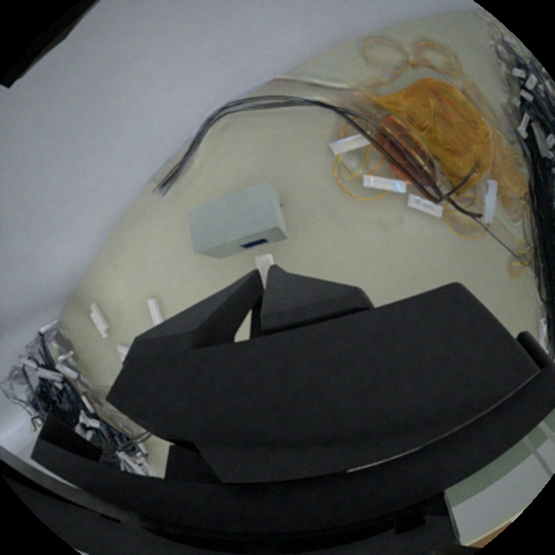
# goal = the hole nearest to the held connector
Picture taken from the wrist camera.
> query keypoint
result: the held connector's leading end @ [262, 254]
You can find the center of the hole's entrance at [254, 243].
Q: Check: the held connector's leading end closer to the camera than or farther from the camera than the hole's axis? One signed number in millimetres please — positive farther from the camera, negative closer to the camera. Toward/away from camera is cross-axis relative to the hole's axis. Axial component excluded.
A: -1.6
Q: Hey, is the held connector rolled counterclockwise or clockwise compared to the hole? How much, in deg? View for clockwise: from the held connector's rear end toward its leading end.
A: Can't tell exactly from this view: somewhere between 1° clockwise and 31° counterclockwise. A closer look or another angle would help.
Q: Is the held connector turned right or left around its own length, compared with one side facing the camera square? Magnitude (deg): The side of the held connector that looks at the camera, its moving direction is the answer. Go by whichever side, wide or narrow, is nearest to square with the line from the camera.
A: Can't tell exactly from this view: probably between 47° left and 16° left. I'd look again from closer, or from another side.
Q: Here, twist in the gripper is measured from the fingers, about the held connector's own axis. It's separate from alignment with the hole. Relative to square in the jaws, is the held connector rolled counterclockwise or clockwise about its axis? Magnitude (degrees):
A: Hard to tell from this view: probably between 2° clockwise and 30° counterclockwise. A closer look or another angle would help.
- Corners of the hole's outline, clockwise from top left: [240, 245], [263, 238], [268, 241], [246, 248]
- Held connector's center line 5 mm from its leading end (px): [265, 264]
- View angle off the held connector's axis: 80°
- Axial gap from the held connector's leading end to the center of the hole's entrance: 7.1 mm
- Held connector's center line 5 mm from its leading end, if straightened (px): [265, 264]
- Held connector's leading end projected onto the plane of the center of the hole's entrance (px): [259, 241]
